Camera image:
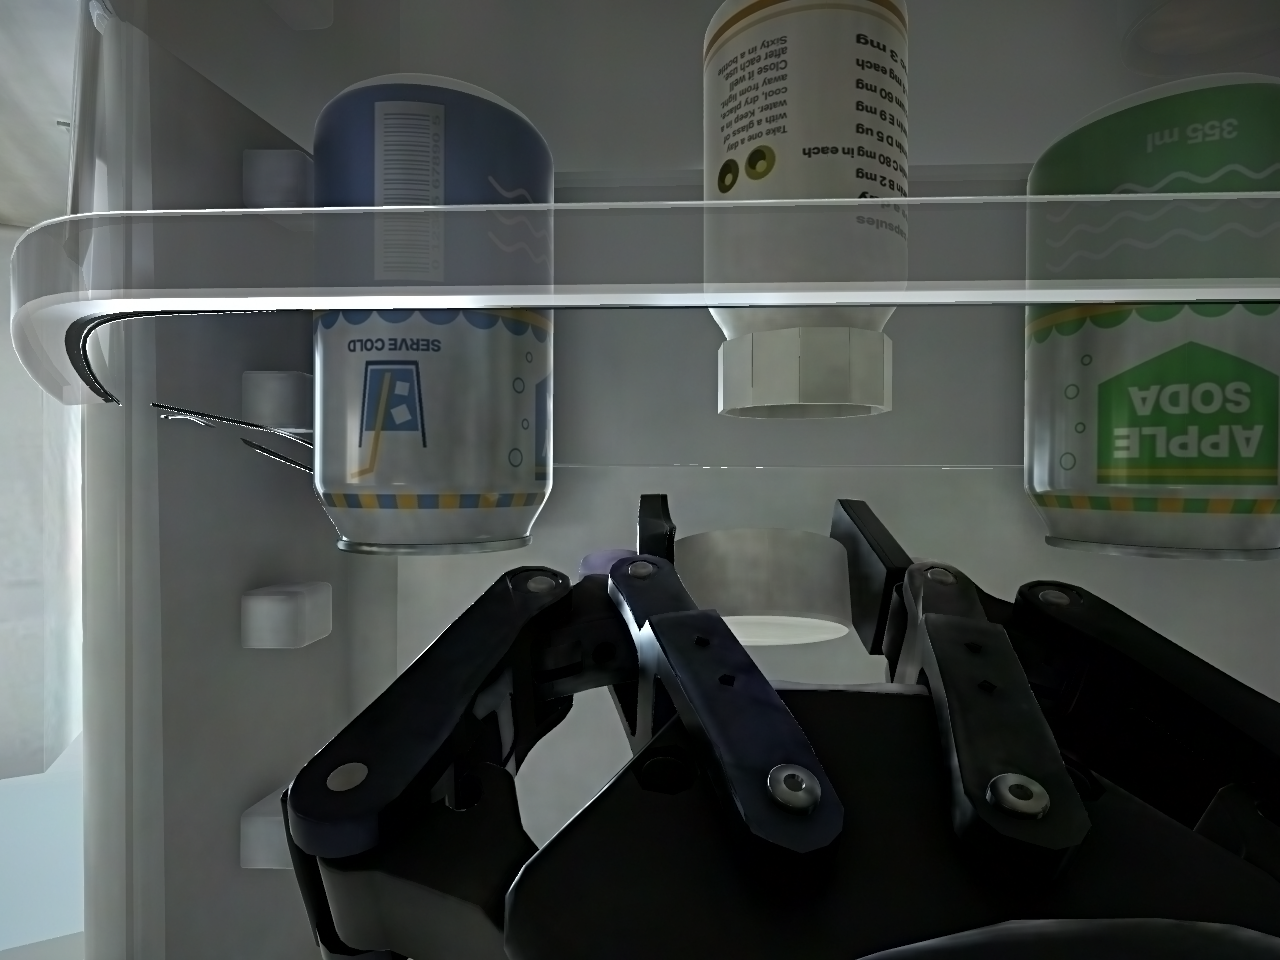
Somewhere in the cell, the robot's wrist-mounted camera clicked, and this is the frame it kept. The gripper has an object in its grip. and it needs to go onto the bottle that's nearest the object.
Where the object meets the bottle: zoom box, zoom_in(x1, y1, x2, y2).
zoom_in(560, 260, 940, 640)
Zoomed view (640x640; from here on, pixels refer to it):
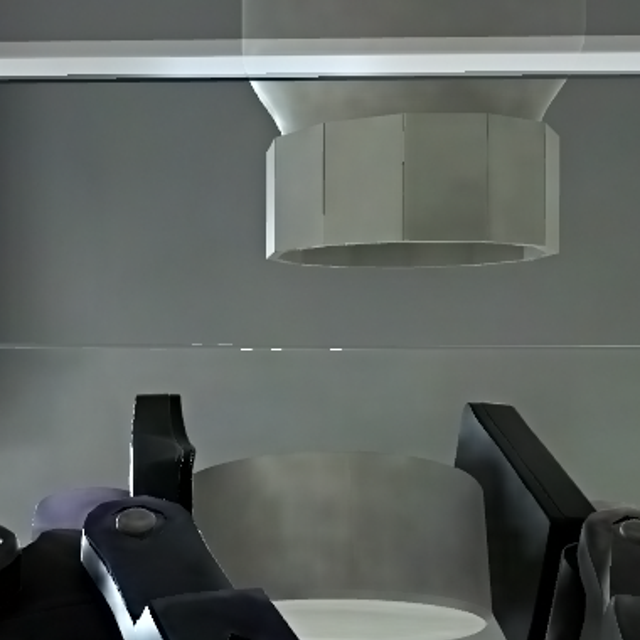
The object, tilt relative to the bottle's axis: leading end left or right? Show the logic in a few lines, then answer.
Leading end at [323, 497]
10 mm back along its center line: [325, 565]
If it were straight, that would be at [322, 566]
The difference has a component of 4.3 px right
At about 7.1 px/mm, that's 4.3 / 7.1 = 0.6 mm
Its rear end leans asin(0.6 / 10) = 3° that way, so its leading end points left
Answer: Left
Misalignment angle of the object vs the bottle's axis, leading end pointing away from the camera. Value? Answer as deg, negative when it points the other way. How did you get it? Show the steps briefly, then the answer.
If it were straight, the object would be seen about 97° from end-on
It's seen about 74° from end-on
Its rear end leans 97 - 74 = 23° towards the camera, so its leading end points away from the camera
Answer: +23
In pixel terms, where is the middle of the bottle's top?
[407, 257]
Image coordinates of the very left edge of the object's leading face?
[171, 500]
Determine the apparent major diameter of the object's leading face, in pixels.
312
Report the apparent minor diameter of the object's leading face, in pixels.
84
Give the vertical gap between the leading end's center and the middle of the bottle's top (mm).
33.8
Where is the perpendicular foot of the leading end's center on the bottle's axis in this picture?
[404, 507]
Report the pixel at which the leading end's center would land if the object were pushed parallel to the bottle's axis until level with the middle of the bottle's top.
[325, 262]
